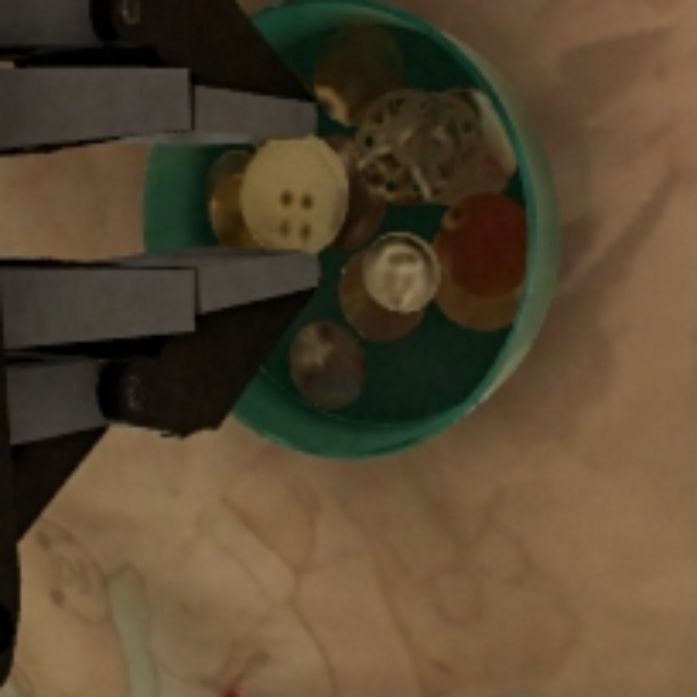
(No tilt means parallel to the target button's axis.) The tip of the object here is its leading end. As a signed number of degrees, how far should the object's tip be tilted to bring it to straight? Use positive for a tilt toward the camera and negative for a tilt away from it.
+12°
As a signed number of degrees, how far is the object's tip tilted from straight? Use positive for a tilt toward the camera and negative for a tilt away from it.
-12°
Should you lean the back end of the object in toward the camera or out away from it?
away
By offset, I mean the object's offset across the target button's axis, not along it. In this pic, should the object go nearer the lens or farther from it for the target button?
Farther
